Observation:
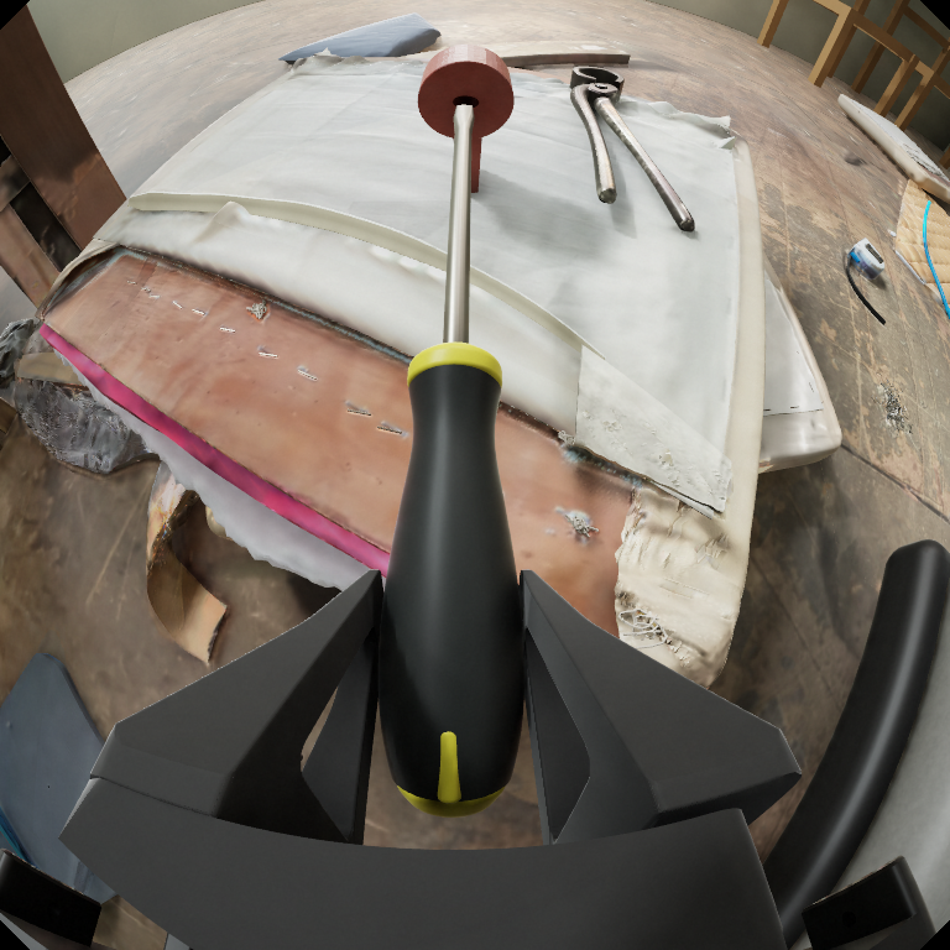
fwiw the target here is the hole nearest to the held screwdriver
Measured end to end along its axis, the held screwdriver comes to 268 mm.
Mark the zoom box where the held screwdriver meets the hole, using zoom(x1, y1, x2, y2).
zoom(380, 30, 510, 160)
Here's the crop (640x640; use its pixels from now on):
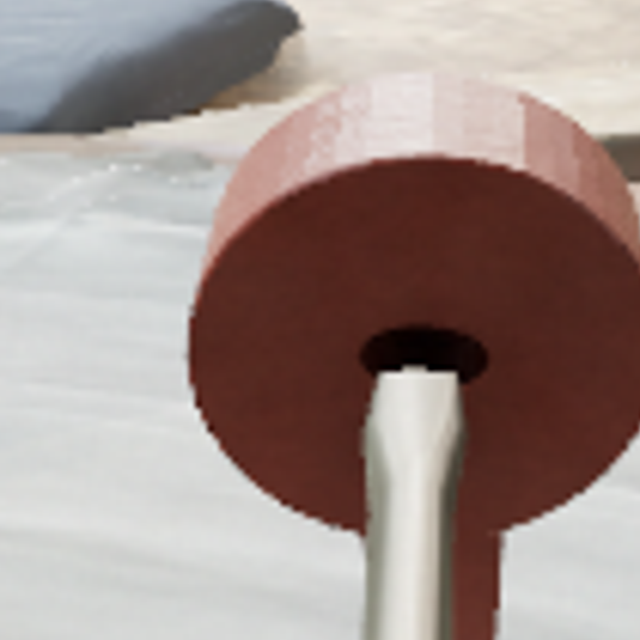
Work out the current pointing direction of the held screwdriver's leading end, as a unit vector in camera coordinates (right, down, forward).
[0.00, -0.96, 0.28]
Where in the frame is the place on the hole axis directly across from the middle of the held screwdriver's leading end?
[422, 422]
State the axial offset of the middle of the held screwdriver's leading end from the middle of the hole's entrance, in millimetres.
17.8 mm
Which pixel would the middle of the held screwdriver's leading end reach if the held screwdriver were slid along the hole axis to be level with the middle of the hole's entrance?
[419, 312]
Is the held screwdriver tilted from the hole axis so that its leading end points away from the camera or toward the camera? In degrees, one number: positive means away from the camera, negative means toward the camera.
-2
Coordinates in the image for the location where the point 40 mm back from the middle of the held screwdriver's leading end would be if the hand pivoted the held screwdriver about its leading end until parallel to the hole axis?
[413, 552]
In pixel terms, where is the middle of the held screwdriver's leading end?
[418, 375]
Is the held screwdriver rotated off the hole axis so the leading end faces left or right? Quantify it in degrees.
0°
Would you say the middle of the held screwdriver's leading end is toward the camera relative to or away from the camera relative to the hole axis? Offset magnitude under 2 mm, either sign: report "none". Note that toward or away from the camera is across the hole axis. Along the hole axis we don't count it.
Toward
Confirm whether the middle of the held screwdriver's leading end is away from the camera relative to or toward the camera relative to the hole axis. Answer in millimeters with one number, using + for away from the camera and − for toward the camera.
-5.7
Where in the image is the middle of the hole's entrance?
[424, 357]
